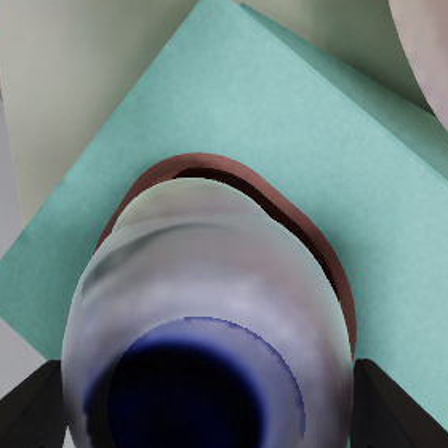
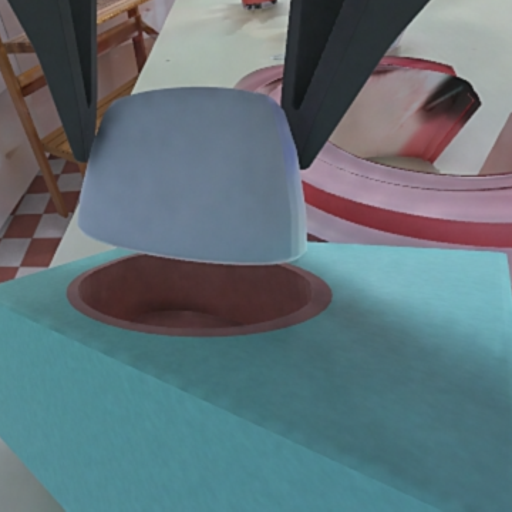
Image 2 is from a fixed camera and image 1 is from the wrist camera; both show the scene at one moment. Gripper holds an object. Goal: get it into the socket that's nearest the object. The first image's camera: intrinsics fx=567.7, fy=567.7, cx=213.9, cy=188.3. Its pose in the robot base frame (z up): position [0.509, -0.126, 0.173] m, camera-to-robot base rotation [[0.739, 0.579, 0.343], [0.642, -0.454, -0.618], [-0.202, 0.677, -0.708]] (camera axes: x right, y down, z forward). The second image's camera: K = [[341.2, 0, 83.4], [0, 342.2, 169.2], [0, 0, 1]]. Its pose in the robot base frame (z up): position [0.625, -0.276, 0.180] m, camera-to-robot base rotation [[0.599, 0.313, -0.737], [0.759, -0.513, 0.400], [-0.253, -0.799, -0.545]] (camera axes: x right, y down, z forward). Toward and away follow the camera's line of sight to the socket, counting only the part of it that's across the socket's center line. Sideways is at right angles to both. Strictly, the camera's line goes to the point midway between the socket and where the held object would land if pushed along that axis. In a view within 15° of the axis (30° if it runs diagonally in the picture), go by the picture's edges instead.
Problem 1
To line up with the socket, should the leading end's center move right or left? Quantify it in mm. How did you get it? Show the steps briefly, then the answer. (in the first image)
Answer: Leading end at (211, 322), socket at (218, 304)
Gap along the axis ≈ 12.7 mm
Pushed straight in, it lands at (220, 305)
Its miss has a component of 2.3 px right
Scale that way ≈ 3.95 px/mm
Offset = 2.3 / 3.95 = 0.6 mm
So: left, 0.6 mm
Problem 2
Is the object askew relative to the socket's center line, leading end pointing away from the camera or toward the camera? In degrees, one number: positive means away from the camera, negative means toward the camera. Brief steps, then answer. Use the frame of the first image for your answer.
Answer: Leading end at (211, 322)
30 mm back along its center line: (208, 378)
If it were straight, that would be at (180, 378)
The difference has a component of 13.0 px toward the camera
At about 5.12 px/mm, that's 13.0 / 5.12 = 2.5 mm
Its tail end leans asin(2.5 / 30) = 5° that way, so its leading end points away from the camera
So: 5
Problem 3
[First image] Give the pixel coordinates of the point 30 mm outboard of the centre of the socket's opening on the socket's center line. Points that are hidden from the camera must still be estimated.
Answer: (192, 349)
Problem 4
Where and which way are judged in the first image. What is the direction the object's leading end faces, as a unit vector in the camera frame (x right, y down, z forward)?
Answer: [0.01, -0.11, 0.99]
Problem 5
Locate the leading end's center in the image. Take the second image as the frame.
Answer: (179, 235)
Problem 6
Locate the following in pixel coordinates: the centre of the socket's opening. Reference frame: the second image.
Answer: (182, 277)
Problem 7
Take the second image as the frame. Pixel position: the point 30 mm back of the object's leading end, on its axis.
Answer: (184, 136)
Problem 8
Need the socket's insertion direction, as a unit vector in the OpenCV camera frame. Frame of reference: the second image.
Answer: [0.11, 0.99, -0.04]
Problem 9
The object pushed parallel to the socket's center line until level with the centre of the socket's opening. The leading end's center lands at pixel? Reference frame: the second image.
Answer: (184, 277)
